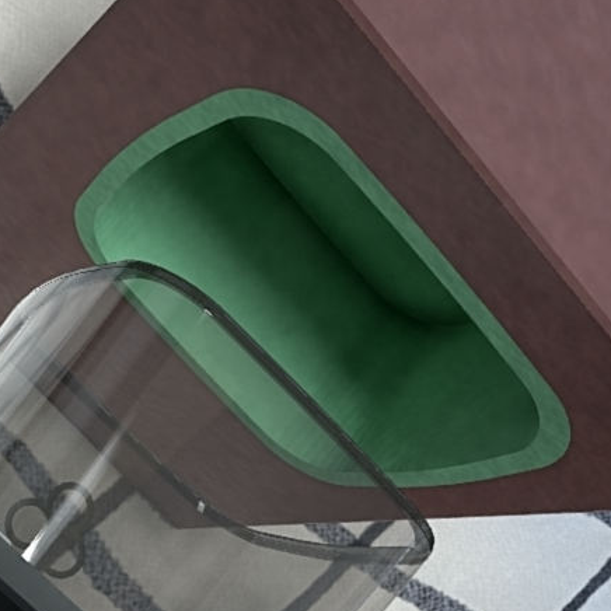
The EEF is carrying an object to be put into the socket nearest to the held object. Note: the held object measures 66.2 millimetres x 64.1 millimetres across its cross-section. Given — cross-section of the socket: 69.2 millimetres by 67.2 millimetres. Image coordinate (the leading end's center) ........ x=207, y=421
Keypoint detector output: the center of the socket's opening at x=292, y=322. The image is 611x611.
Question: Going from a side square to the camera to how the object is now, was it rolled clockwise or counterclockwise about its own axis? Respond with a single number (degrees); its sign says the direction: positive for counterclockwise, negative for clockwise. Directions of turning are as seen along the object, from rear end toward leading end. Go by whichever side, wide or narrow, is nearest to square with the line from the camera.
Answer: -21.1
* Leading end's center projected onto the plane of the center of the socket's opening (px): x=291, y=319
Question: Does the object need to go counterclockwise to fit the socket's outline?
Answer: Yes
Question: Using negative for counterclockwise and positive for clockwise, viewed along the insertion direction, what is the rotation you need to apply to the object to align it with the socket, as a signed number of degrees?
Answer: -2.3°
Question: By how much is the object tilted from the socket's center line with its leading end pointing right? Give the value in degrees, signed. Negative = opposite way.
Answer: -1.8
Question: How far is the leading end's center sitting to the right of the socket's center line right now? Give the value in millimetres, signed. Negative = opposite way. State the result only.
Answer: -0.5
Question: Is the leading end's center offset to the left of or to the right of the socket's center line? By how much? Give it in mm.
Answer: 0.5 mm left
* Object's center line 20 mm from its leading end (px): x=131, y=519
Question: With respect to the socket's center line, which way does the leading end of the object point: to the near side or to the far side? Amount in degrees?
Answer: 4.1 degrees to the near side
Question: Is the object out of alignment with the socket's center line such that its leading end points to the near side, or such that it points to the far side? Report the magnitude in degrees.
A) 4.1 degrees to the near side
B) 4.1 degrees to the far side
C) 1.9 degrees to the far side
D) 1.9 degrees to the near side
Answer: A
